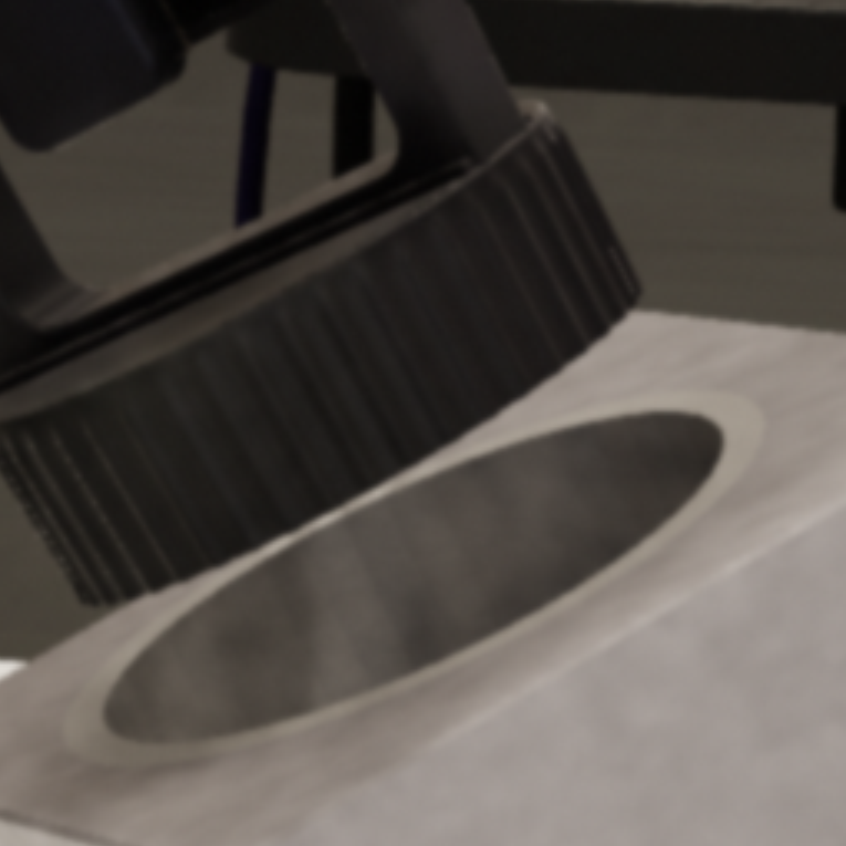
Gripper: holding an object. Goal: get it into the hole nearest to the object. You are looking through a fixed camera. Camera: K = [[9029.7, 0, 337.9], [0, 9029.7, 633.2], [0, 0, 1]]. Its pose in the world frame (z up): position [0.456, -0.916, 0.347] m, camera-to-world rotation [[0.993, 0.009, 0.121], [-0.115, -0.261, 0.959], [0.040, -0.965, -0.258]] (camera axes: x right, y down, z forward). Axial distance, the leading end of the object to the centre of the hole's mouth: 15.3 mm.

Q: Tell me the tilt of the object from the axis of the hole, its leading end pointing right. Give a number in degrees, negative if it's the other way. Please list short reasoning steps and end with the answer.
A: Leading end at [361, 444]
30 mm back along its center line: [222, 197]
If it were straight, that would be at [241, 192]
The difference has a component of 20.1 px left
At about 9.57 px/mm, that's 20.1 / 9.57 = 2.1 mm
Its rear end leans asin(2.1 / 30) = 4° that way, so its leading end points right
So: 4
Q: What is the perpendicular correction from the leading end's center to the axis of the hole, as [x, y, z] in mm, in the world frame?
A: [-0.9, 0.6, -0.5]
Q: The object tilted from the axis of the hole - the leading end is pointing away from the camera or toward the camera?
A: toward
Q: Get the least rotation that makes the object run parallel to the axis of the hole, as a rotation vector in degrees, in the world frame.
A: [5, 4, 3]
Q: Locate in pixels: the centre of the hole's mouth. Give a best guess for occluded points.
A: [412, 574]
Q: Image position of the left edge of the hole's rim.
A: [104, 721]
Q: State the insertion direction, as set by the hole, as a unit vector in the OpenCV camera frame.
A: [0.42, 0.87, 0.26]
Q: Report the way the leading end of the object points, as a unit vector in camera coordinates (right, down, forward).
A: [0.49, 0.86, 0.15]
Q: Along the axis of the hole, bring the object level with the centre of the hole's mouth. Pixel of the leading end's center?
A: [422, 571]
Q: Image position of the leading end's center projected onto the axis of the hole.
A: [352, 447]
